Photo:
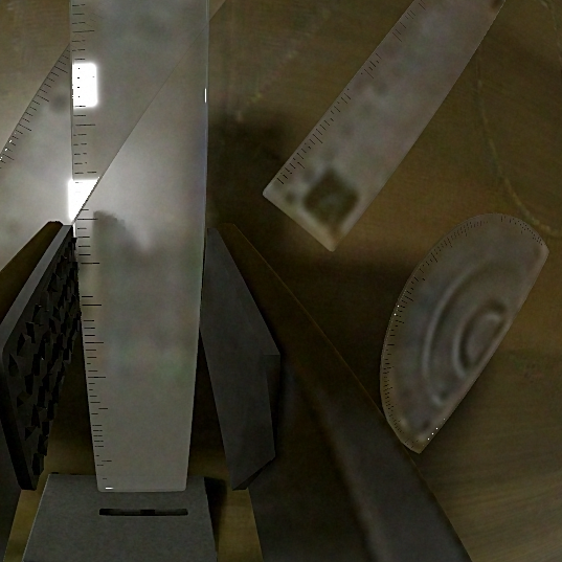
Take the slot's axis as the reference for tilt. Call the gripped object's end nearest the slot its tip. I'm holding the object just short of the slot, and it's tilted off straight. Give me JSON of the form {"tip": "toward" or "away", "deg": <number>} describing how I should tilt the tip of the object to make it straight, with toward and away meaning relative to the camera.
{"tip": "toward", "deg": 9}

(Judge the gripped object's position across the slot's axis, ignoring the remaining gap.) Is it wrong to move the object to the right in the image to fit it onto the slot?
No
